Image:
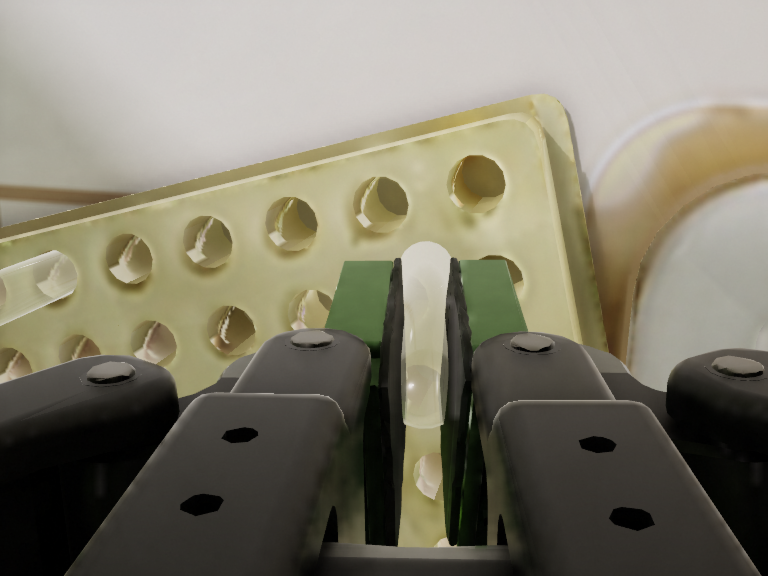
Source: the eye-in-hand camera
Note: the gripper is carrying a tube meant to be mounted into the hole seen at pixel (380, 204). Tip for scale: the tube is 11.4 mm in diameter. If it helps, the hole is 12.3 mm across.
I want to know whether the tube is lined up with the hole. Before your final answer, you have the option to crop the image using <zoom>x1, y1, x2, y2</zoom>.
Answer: <zoom>330, 130, 640, 440</zoom>
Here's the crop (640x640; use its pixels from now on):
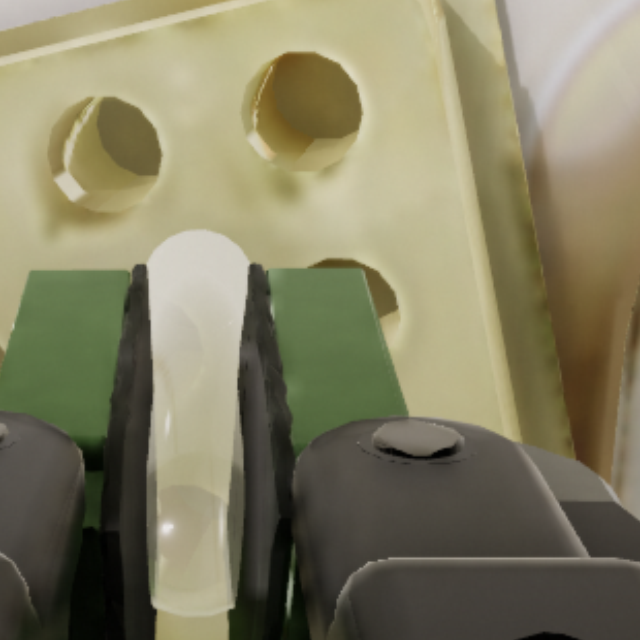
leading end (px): [198, 282]
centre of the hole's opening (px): [104, 154]
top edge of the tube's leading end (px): [198, 228]
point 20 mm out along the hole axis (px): [52, 190]
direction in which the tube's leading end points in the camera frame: [0.05, -0.27, 0.96]
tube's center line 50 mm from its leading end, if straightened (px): [71, 437]
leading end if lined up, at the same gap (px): [95, 160]
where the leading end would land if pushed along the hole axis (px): [204, 274]

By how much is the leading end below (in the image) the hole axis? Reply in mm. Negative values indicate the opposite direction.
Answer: 12

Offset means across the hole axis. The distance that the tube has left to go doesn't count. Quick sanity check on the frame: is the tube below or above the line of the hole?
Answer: Below

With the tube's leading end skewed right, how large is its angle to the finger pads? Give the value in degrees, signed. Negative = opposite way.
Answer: 0

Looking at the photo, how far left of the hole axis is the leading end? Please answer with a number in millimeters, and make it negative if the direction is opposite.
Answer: -11

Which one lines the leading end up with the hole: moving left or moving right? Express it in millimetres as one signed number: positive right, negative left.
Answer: -11

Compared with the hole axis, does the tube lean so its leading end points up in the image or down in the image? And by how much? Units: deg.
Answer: 0°

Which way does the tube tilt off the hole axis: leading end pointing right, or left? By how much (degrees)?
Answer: left, 11°

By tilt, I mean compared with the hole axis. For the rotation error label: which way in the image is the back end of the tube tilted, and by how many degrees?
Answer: Right, 11°
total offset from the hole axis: 16 mm
